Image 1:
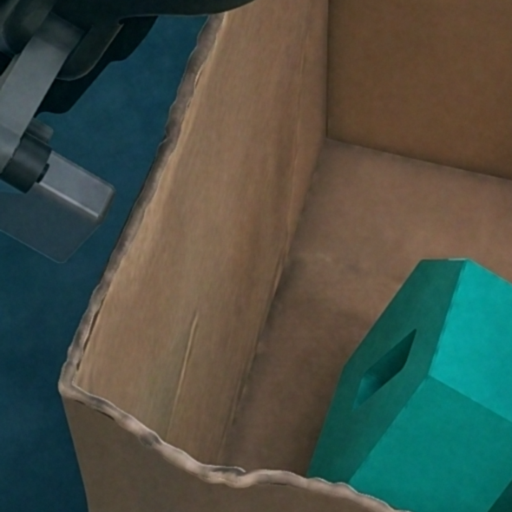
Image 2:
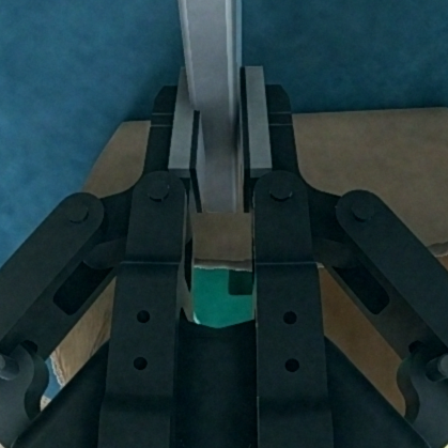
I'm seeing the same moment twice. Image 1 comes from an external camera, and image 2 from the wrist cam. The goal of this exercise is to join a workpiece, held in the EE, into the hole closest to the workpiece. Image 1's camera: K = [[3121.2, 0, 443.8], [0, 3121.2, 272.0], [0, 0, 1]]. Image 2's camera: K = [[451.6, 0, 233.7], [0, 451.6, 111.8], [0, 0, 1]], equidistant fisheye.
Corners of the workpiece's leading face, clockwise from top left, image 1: (120, 187), (104, 224), (62, 267), (78, 231)
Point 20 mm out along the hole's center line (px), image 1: (319, 333)
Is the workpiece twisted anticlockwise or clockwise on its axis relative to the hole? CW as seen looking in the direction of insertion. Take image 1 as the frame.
Clockwise
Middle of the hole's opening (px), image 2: (240, 269)
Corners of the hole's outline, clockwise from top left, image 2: (227, 244), (253, 244), (254, 294), (227, 295)
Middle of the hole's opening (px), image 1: (383, 370)
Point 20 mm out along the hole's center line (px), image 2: (240, 255)
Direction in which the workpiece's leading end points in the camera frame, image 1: [0.83, 0.49, 0.26]
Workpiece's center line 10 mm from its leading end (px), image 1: (57, 208)
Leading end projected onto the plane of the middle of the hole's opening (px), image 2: (230, 266)
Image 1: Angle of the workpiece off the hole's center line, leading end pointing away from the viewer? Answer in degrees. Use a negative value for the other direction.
-1
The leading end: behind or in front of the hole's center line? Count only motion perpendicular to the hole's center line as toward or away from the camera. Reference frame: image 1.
In front
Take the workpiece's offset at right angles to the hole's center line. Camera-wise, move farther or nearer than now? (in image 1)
Farther
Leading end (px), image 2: (223, 182)
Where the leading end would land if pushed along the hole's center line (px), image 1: (375, 388)
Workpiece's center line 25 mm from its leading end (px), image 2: (221, 141)
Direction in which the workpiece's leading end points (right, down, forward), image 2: [0.01, 0.66, 0.75]
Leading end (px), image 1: (91, 228)
